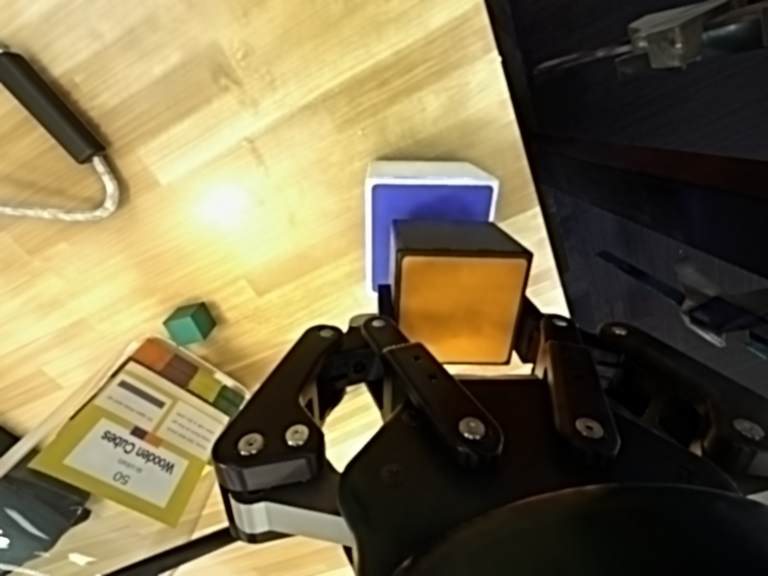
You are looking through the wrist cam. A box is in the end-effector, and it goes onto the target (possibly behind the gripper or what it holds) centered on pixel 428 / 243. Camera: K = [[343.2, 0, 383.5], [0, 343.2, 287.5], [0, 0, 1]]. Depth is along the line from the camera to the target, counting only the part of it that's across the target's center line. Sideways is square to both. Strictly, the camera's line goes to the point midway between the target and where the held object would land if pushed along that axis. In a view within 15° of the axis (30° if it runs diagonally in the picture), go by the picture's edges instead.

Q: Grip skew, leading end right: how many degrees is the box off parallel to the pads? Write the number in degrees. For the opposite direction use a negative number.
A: 0
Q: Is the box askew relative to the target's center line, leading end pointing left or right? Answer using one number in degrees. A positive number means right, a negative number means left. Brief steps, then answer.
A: Leading end at (437, 267)
50 mm back along its center line: (456, 308)
If it were straight, that would be at (455, 314)
The difference has a component of 2.7 px right
At about 2.37 px/mm, that's 2.7 / 2.37 = 1.1 mm
Its back end leans asin(1.1 / 50) = 1° that way, so its leading end points left
So: -1
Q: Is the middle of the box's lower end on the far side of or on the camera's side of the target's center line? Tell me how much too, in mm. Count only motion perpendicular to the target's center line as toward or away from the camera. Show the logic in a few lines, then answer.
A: Leading end at (437, 267), target at (428, 243)
Gap along the axis ≈ 9.8 mm
Pushed straight on, it lands at (435, 260)
Its miss has a component of 18.7 px away from the camera
Scale that way ≈ 1.6 px/mm
Offset = 18.7 / 1.6 = 11.7 mm
So: Far side, 11.7 mm
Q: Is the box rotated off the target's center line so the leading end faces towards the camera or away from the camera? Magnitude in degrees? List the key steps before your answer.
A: If it were straight, the box would be seen about 26° from end-on
It's seen about 23° from end-on
Its back end leans 26 - 23 = 3° towards the camera, so its leading end points away from the camera
So: Away, 3°
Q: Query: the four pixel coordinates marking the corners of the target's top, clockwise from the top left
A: (365, 177), (500, 179), (481, 297), (366, 297)
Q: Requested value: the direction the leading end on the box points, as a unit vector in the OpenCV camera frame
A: [-0.01, -0.41, 0.91]
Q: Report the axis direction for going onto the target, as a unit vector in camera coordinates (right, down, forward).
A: [-0.01, -0.46, 0.89]
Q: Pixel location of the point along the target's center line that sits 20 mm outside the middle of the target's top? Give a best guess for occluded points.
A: (433, 256)
